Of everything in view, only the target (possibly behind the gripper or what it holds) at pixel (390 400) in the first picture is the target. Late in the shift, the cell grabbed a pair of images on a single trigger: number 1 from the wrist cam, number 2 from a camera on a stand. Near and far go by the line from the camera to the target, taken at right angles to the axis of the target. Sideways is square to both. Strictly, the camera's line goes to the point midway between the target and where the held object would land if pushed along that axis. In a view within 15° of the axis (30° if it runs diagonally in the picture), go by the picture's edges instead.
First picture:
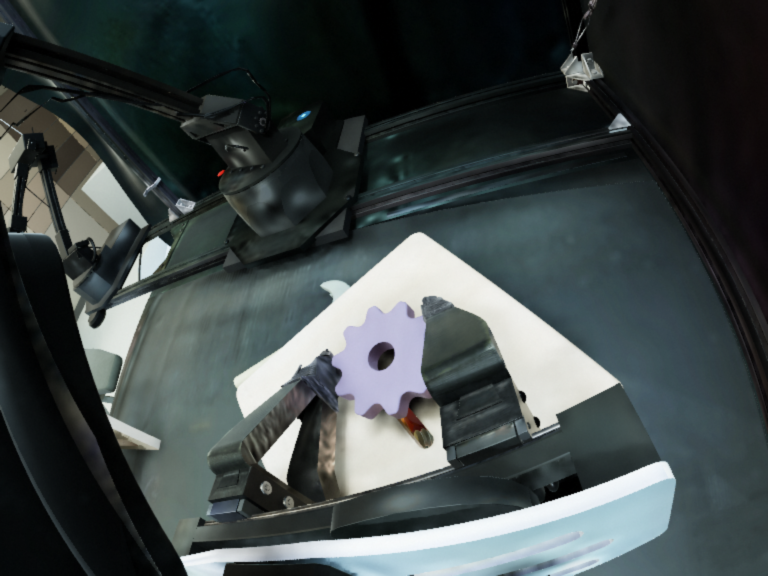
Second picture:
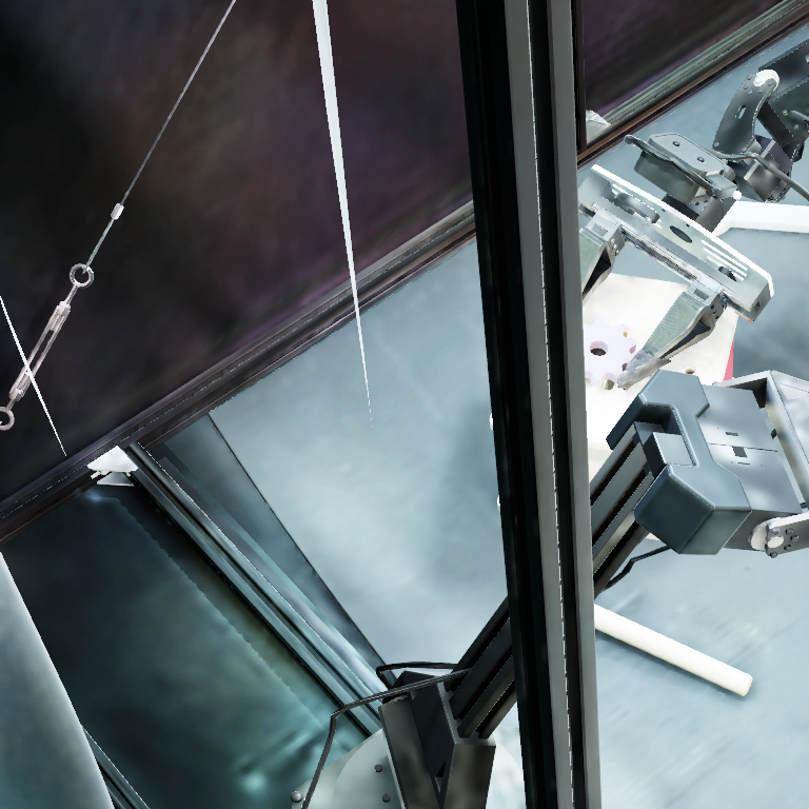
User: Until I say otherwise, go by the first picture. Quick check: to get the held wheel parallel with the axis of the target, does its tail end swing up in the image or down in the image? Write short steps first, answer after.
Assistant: Leading end at [390, 362]
10 mm back along its center line: [379, 355]
If it were straight, that would be at [381, 353]
The difference has a component of 2.5 px down in the image
At about 2.32 px/mm, that's 2.5 / 2.32 = 1.1 mm
Its tail end leans asin(1.1 / 10) = 6° that way, so its leading end points up in the image
Final answer: up
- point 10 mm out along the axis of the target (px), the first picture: [381, 393]
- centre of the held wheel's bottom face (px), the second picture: [597, 355]
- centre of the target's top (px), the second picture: [617, 357]
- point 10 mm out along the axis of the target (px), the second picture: [616, 348]
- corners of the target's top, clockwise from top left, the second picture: [536, 261], [742, 291], [702, 459], [487, 424]
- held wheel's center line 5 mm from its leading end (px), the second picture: [598, 351]
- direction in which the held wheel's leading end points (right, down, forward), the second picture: [-0.03, 0.58, 0.81]
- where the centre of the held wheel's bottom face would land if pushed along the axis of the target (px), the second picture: [598, 364]
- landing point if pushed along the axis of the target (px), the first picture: [398, 371]
